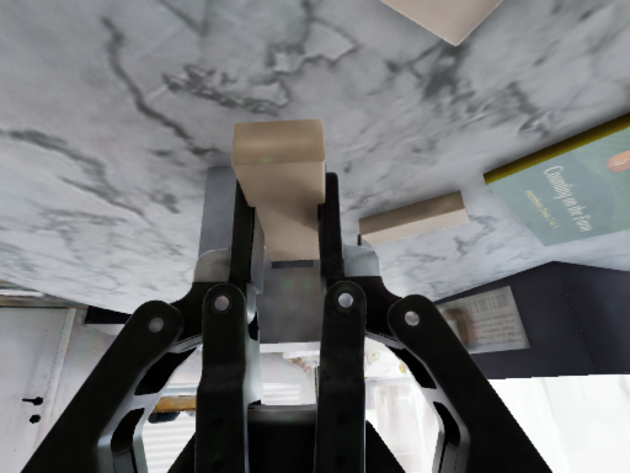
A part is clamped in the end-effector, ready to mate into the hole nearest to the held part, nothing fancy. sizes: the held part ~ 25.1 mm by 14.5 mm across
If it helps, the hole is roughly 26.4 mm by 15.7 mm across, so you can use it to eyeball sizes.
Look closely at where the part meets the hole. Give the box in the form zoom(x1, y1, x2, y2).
zoom(180, 70, 400, 290)
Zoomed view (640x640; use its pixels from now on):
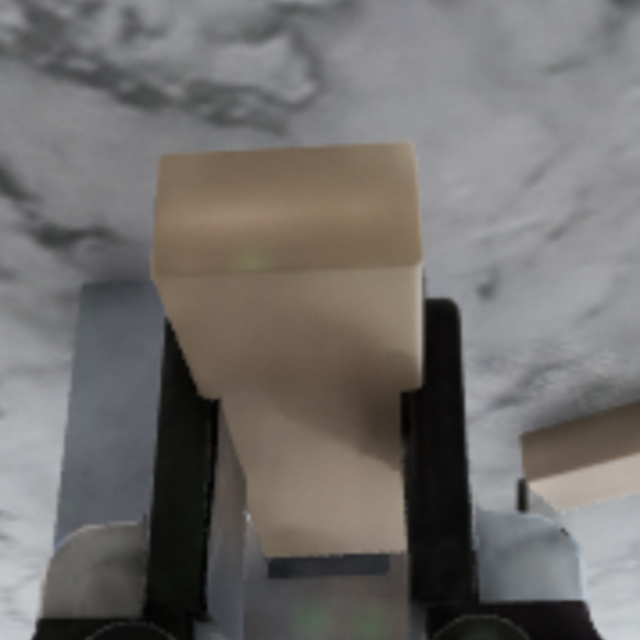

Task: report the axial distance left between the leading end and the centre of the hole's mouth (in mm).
14.3

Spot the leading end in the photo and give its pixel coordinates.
x=342, y=513

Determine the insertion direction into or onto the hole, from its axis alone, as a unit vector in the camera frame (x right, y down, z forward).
[0.03, 0.40, 0.91]

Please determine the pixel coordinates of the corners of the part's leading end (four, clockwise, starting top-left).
x=265, y=476, x=417, y=469, x=422, y=551, x=264, y=559

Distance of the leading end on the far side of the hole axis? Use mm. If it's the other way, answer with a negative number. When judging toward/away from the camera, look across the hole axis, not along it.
-3.4

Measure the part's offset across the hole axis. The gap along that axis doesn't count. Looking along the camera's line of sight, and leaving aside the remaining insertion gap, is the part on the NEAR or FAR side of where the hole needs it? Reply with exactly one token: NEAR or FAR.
NEAR

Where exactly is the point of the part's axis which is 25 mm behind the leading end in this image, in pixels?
x=329, y=444

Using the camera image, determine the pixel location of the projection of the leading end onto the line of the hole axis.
x=304, y=503

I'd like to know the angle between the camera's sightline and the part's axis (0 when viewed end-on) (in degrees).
23.0

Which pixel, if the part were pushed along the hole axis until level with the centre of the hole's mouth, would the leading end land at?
x=348, y=544

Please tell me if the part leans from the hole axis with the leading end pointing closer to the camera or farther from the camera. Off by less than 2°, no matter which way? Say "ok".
ok

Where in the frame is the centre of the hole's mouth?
x=313, y=534
